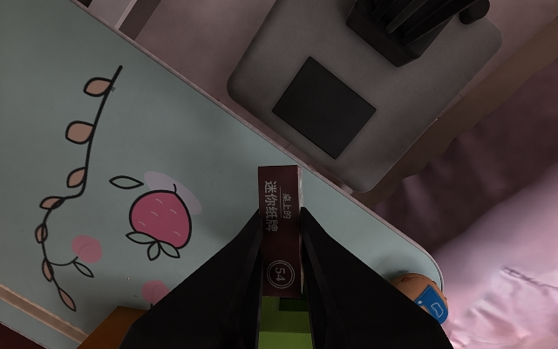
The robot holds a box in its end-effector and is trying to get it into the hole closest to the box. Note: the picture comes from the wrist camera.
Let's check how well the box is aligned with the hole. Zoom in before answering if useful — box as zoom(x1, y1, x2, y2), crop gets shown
zoom(170, 29, 490, 349)
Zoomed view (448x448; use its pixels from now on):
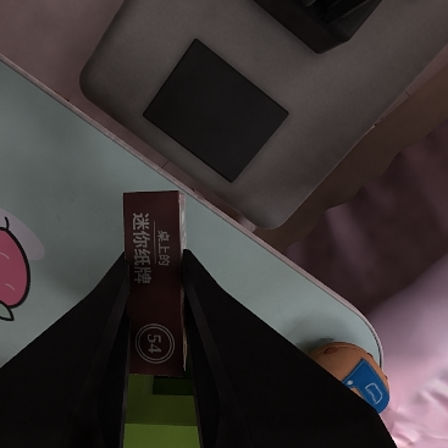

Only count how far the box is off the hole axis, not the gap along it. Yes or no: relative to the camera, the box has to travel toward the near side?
No

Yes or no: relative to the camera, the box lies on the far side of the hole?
No

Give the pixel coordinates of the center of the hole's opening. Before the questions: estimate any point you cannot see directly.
(170, 356)

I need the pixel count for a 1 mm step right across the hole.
2.0

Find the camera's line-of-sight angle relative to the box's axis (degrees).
64.3

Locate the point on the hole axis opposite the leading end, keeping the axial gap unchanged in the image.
(168, 307)

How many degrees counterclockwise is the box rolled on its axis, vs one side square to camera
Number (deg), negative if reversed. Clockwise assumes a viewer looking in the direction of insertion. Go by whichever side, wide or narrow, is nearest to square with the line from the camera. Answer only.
-7.8

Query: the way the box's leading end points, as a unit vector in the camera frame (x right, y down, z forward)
[0.03, 1.00, 0.01]

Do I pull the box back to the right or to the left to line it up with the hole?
right

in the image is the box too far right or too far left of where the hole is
too far left

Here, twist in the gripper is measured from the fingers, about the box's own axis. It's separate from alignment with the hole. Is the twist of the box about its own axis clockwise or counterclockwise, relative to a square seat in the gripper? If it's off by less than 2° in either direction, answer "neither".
Clockwise

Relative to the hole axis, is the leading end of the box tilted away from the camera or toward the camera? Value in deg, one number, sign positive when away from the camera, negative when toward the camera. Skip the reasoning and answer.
-13.6

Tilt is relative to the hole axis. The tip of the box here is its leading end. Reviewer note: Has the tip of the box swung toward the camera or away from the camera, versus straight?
The tip has swung 13.6° toward the camera.

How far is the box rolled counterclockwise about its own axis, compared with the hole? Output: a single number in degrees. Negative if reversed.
-3.8

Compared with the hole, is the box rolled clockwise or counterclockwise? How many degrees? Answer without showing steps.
3.8° clockwise

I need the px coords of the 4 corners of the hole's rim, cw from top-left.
(151, 327), (191, 328), (196, 396), (142, 394)

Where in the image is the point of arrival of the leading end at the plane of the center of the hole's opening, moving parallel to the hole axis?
(165, 404)

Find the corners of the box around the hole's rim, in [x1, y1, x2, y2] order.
[142, 327, 196, 396]

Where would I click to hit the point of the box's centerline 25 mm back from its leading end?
(161, 284)

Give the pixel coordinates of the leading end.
(163, 346)

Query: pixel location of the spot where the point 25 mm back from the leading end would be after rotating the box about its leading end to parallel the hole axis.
(160, 290)

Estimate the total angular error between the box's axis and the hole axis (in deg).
13.6
